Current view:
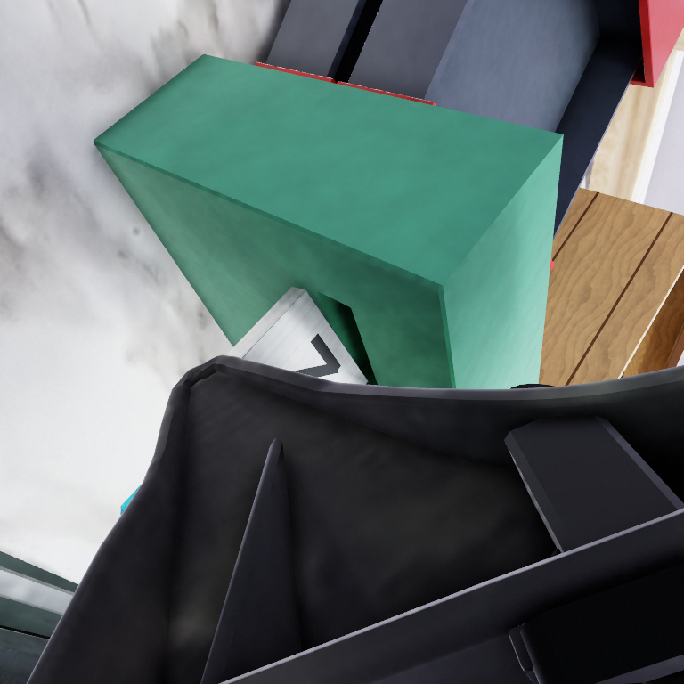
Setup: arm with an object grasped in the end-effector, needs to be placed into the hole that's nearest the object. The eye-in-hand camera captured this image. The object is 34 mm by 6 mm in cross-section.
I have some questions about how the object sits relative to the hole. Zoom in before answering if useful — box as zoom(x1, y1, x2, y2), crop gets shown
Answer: zoom(230, 230, 440, 440)
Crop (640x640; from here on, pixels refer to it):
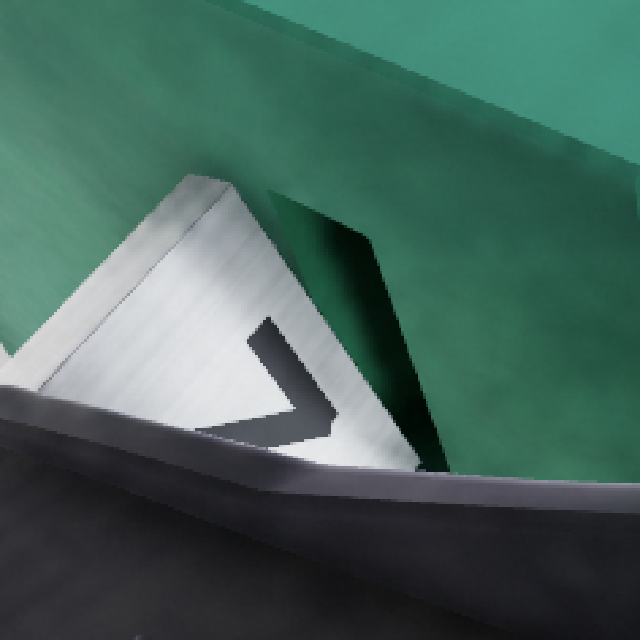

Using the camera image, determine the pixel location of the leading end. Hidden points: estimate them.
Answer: x=312, y=323

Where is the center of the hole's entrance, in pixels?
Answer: x=371, y=355

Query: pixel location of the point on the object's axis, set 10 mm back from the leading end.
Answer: x=236, y=410

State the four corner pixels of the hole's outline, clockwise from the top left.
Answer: x=265, y=186, x=368, y=236, x=459, y=496, x=373, y=447

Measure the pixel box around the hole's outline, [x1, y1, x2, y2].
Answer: [265, 186, 459, 496]

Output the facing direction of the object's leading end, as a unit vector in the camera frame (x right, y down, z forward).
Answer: [0.62, -0.71, 0.34]

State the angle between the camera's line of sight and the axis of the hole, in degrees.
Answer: 70°

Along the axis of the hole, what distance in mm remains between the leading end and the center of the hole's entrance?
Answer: 0.5 mm

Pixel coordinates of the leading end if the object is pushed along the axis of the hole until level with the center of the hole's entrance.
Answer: x=316, y=319

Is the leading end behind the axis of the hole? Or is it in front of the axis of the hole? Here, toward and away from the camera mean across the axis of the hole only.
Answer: Behind

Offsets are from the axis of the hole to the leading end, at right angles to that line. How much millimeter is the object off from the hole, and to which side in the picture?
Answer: 5.4 mm to the left

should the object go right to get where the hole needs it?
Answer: yes

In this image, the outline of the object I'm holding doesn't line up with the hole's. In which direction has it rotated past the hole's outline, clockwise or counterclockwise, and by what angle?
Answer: Counterclockwise, 19°.
